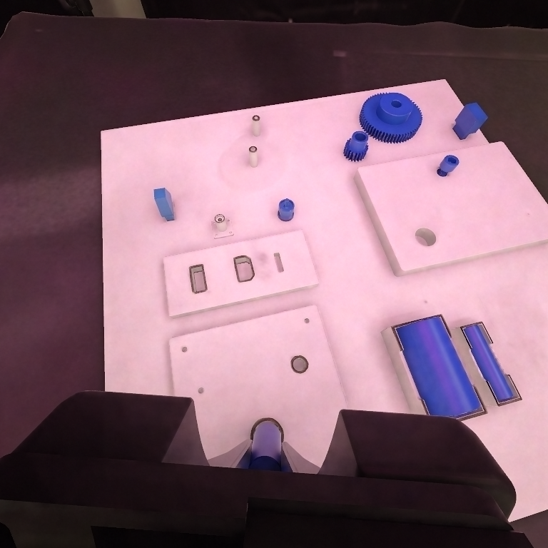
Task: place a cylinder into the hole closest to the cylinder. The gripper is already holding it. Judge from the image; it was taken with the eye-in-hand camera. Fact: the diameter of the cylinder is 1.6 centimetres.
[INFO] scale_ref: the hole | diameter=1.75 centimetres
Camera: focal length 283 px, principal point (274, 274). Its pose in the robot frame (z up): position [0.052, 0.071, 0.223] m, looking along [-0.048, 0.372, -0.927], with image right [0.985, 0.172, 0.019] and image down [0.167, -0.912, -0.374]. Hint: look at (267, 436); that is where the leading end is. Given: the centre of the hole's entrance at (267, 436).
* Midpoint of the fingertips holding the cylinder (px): (265, 448)
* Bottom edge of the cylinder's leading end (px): (267, 451)
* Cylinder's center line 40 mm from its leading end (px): (265, 467)
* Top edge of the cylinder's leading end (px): (267, 422)
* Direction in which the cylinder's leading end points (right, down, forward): [0.00, 0.21, 0.98]

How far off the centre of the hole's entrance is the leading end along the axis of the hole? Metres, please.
Can't tell exactly from nearly end-on: roughly 0.0000 to 0.0170 m. A look from the side would settle it.
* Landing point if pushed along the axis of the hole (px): (267, 433)

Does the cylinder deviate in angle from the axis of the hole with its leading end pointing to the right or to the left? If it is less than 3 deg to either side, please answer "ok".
ok

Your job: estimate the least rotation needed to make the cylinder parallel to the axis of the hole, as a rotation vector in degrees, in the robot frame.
[-10, -1, 0]

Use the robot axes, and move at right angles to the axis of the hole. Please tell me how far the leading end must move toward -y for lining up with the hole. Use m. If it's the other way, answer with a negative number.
0.0016

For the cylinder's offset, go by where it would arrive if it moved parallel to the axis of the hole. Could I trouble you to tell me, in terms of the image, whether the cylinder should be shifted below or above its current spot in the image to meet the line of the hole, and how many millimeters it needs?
Below, 1.6 mm

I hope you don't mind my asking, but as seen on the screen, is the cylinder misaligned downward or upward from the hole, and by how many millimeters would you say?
Upward, 1.6 mm

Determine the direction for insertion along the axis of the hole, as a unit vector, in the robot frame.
[0.00, 0.00, -1.00]

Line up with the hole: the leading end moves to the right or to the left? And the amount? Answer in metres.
Left, 0.0001 m

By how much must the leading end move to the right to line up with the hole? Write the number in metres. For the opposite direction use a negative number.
-0.0001

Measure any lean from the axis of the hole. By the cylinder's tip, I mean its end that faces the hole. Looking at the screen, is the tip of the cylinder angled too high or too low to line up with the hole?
Too high
